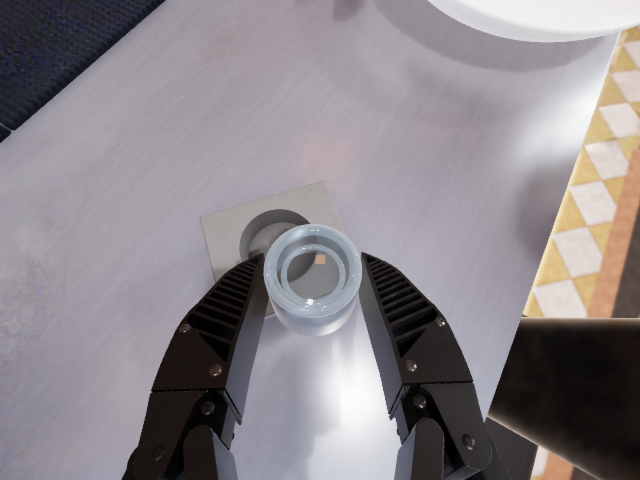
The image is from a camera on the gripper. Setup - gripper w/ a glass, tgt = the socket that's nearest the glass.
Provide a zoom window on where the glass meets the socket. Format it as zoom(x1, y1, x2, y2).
zoom(150, 120, 440, 410)
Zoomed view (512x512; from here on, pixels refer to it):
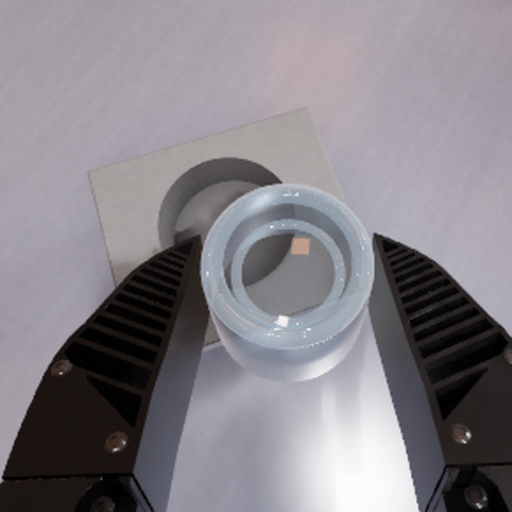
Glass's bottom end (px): (289, 302)
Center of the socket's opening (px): (227, 220)
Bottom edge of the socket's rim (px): (224, 290)
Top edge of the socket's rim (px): (230, 157)
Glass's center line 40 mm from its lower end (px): (288, 261)
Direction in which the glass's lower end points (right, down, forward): [-0.02, 0.44, 0.90]
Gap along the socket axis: 11.7 mm
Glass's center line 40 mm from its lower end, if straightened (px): (292, 288)
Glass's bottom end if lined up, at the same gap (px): (223, 212)
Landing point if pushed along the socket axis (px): (288, 305)

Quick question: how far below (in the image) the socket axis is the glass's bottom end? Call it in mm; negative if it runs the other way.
+31.0

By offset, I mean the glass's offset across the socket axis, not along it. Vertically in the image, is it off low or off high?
Low

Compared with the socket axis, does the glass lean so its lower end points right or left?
Right

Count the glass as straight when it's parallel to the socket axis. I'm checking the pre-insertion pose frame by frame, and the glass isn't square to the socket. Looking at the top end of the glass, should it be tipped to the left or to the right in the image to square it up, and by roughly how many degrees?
To the right, about 2°

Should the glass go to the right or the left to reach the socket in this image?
The left

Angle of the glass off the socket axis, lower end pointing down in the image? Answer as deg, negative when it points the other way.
+10
